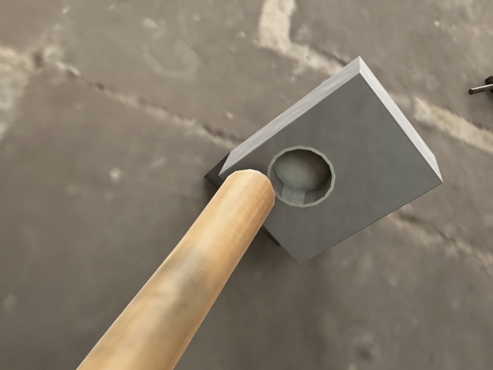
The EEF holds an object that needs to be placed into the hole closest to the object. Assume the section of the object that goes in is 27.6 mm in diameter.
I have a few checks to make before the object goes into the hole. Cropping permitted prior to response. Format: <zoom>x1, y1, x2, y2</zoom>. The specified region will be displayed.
<zoom>130, 80, 390, 340</zoom>
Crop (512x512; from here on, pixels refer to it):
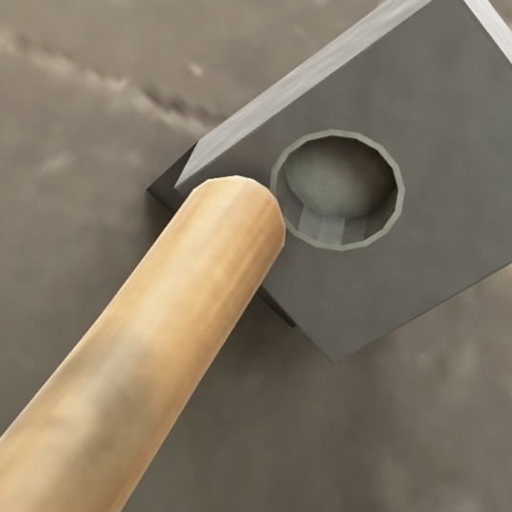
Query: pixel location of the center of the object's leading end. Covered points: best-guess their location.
[242, 211]
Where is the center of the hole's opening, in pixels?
[336, 191]
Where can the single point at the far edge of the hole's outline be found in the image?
[319, 242]
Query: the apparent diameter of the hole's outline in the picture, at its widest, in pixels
123
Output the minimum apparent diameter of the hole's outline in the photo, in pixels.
108
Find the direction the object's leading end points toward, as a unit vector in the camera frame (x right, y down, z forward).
[0.31, -0.49, 0.81]
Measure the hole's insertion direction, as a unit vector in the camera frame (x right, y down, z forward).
[0.18, -0.45, 0.87]
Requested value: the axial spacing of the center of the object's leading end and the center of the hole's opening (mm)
4
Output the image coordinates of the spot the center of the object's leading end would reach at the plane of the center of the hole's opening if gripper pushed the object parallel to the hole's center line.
[244, 204]
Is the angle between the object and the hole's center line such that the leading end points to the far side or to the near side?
near side
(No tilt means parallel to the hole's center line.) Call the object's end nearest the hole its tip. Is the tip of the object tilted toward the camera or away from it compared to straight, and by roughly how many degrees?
Toward the camera, 5°
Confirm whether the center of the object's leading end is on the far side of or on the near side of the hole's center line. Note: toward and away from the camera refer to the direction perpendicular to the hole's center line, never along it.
far side
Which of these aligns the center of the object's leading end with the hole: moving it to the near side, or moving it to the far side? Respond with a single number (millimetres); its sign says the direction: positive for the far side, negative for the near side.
-11
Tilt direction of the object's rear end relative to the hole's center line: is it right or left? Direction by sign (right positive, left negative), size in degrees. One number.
-6
